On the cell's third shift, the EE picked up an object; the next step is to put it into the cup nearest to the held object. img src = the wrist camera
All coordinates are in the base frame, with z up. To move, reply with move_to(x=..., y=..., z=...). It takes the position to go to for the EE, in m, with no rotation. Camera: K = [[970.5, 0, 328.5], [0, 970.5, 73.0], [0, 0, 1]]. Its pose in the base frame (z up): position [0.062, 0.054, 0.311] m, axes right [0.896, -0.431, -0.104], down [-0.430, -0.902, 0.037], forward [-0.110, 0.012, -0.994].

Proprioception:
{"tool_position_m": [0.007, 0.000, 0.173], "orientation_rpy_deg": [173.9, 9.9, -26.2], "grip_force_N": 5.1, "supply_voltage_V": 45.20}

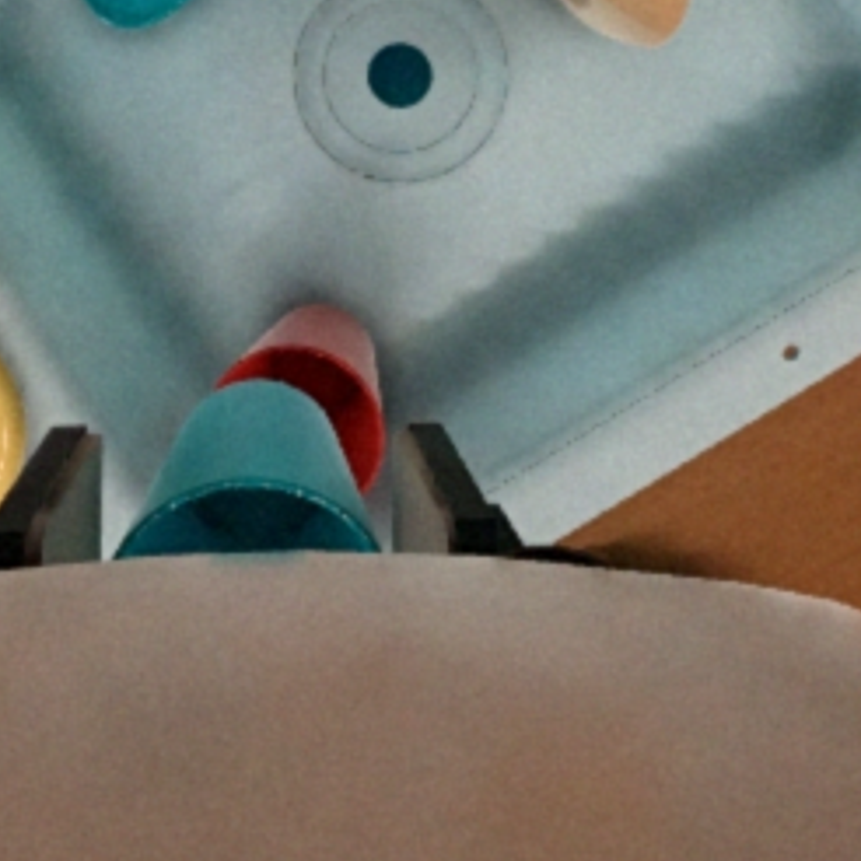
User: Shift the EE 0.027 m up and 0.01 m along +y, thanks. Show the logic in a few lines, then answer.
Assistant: Now at [0.007, 0.000, 0.173]
Move by [0.000, 0.010, 0.027]
x: 0.007 + 0.000 = 0.007
y: 0.000 + 0.010 = 0.010
z: 0.173 + 0.027 = 0.200
Answer: move_to(x=0.007, y=0.010, z=0.200)
